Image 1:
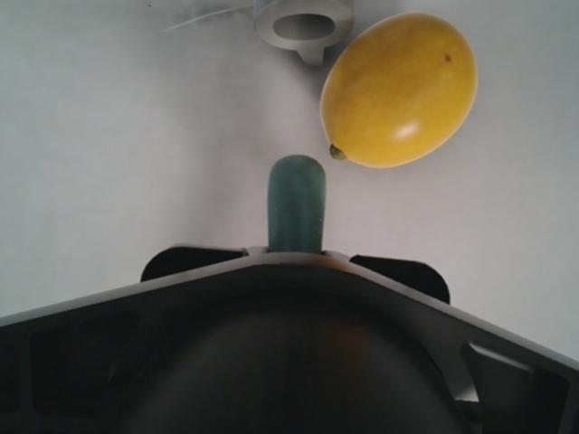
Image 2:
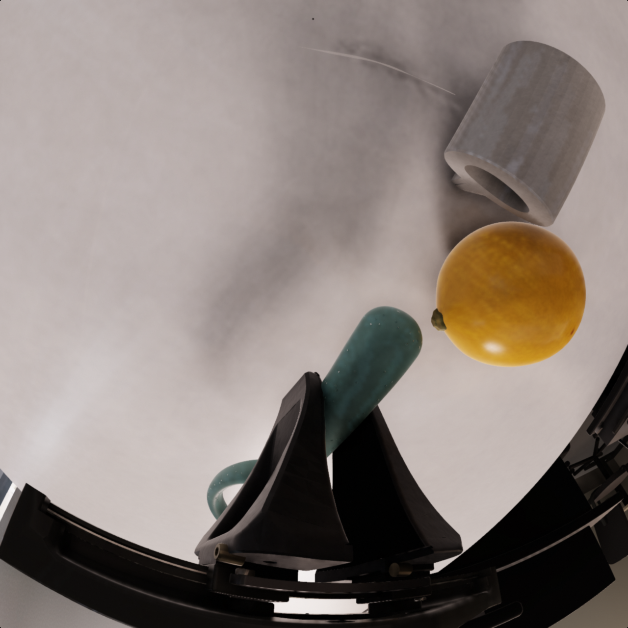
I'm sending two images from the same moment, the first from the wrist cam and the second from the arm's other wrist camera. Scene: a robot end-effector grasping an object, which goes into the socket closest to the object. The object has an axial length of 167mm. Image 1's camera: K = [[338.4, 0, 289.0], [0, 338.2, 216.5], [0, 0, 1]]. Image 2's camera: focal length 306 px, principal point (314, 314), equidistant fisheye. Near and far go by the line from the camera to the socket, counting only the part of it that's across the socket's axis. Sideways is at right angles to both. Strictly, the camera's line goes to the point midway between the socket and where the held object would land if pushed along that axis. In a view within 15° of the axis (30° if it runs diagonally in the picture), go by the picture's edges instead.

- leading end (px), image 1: (299, 155)
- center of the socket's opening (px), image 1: (304, 27)
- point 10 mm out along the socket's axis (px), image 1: (304, 52)
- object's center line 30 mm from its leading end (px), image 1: (294, 226)
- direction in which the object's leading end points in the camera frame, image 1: [0.06, -1.00, 0.03]
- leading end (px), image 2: (407, 314)
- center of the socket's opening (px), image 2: (497, 189)
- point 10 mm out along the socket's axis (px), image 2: (482, 214)
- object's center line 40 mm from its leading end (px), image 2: (342, 397)
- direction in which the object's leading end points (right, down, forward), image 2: [0.51, -0.79, -0.33]
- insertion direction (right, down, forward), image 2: [0.46, -0.79, -0.40]
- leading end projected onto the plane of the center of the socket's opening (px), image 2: (489, 184)
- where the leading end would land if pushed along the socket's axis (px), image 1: (299, 30)
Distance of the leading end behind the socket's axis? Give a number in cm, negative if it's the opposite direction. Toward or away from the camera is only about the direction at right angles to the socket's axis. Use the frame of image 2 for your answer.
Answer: 0.09
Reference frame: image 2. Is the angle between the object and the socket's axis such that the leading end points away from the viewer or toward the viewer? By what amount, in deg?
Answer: away, 5°
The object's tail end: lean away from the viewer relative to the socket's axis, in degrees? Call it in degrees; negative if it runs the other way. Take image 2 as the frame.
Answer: -5
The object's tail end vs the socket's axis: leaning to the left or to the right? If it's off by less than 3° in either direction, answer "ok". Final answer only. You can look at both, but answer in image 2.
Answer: ok
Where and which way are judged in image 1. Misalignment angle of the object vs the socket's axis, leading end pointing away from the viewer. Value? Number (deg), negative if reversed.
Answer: 4
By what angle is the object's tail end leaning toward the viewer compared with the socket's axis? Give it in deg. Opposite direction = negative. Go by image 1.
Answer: 4
